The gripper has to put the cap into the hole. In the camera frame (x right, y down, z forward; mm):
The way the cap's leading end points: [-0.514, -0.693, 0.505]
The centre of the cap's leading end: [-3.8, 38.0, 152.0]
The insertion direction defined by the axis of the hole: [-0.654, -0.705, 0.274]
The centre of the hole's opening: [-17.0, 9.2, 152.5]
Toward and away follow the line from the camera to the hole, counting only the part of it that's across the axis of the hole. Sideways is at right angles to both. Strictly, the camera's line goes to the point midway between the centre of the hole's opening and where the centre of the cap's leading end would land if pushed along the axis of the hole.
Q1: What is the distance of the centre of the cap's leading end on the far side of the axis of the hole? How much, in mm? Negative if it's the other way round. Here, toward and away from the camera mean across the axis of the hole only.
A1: +9.2
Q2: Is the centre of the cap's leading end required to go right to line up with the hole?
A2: Yes
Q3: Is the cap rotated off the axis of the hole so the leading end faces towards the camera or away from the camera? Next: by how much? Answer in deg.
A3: 14° away
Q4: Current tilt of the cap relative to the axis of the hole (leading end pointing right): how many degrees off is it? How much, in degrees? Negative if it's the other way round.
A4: +8
